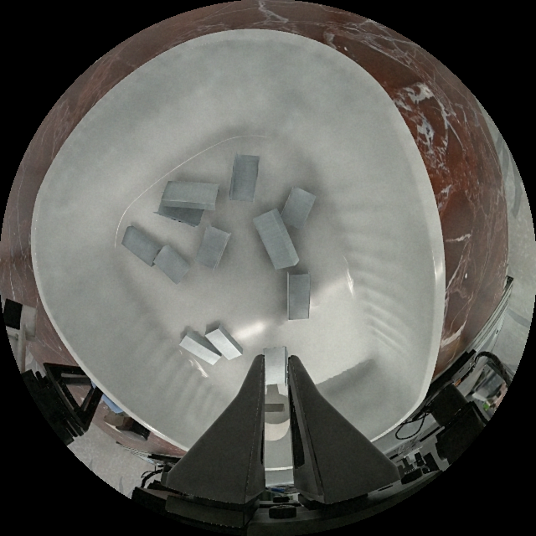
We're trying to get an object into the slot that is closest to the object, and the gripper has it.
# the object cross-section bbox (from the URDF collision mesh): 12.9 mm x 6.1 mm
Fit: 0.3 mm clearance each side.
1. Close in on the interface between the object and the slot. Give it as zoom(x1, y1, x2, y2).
zoom(210, 320, 320, 430)
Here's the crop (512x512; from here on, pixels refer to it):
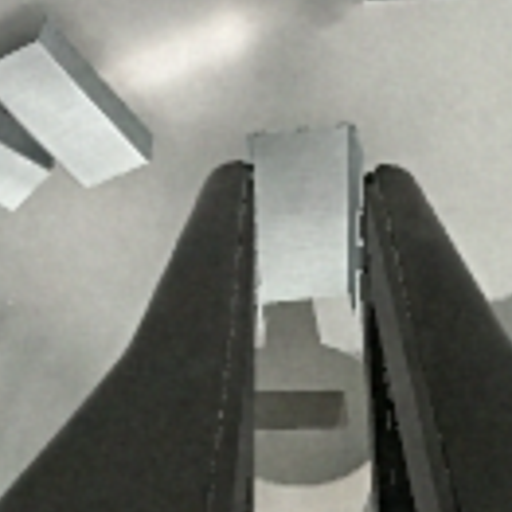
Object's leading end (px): (306, 312)
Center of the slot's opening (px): (298, 409)
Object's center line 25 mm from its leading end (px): (303, 172)
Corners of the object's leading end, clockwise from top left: (255, 301), (351, 290), (359, 322), (259, 333)
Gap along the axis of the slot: 16 mm
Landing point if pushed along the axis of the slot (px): (298, 373)

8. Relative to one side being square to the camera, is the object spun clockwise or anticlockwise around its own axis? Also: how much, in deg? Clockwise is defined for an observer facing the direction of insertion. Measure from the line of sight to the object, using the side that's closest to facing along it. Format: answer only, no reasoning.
Anticlockwise, 6.9 degrees

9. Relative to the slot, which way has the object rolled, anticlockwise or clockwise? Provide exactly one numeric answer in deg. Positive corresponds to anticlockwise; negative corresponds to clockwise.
4.1

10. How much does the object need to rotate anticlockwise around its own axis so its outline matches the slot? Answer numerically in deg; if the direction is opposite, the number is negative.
-4.1

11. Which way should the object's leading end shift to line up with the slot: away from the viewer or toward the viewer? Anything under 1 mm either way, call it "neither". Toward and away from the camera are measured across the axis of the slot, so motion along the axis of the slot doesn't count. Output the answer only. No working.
Toward

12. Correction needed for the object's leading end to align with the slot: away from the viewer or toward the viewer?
Toward

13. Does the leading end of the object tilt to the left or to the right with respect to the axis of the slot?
Right

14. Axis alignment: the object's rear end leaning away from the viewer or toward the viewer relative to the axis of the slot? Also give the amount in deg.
Away, 4.5 degrees

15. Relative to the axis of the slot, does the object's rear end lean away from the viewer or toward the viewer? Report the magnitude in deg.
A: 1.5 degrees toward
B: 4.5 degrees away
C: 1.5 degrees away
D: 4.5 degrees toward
B

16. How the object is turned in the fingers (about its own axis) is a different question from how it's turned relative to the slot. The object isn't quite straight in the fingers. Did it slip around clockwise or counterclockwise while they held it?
It slipped around counterclockwise, 5.9 degrees.

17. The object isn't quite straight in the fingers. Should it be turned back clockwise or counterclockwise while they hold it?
It should be turned back clockwise, 5.9 degrees.
